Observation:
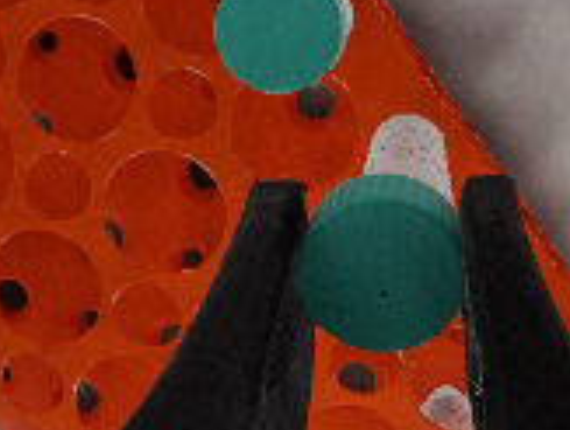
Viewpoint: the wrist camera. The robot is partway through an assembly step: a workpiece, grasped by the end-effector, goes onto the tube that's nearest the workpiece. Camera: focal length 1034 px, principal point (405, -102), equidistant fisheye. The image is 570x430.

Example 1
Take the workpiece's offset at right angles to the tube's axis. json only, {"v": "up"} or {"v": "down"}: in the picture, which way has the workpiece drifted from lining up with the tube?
{"v": "up"}

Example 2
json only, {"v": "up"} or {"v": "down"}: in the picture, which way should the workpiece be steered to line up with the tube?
{"v": "down"}

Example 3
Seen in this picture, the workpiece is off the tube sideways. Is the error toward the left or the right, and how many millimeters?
Toward the left, 2.1 mm

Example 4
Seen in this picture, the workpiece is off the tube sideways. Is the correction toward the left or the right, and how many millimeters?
Toward the right, 2.1 mm

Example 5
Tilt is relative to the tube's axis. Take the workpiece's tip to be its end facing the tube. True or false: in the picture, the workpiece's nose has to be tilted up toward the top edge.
False
